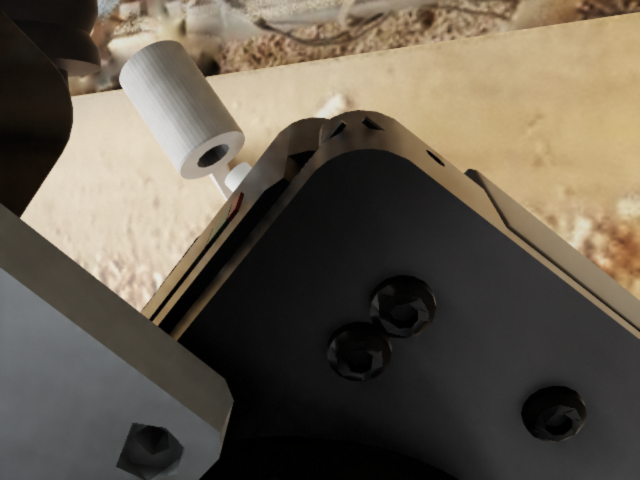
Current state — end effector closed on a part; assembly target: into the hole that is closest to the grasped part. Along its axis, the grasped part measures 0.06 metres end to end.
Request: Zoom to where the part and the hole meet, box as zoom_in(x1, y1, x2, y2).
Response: zoom_in(170, 120, 270, 220)
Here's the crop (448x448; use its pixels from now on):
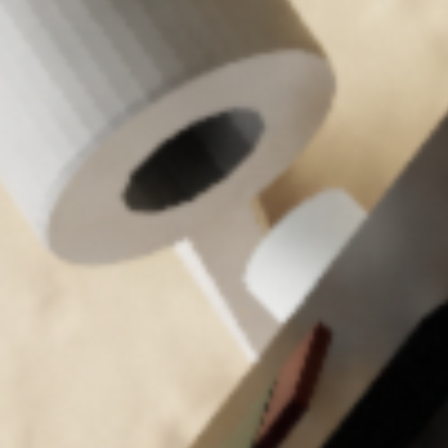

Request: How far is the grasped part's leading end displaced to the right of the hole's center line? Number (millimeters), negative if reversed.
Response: 2.3

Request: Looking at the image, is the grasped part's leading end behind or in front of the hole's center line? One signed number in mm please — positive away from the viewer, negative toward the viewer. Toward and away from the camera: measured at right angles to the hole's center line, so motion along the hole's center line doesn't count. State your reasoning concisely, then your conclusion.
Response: Leading end at (296, 240), hole at (194, 161)
Gap along the axis ≈ 5.7 mm
Pushed straight in, it lands at (244, 164)
Its miss has a component of 30.4 px away from the viewer
Scale that way ≈ 6.87 px/mm
Offset = 30.4 / 6.87 = 4.4 mm
Answer: 4.4

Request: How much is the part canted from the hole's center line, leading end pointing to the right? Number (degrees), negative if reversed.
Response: -10
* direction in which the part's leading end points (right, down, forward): [-0.69, -0.69, 0.21]
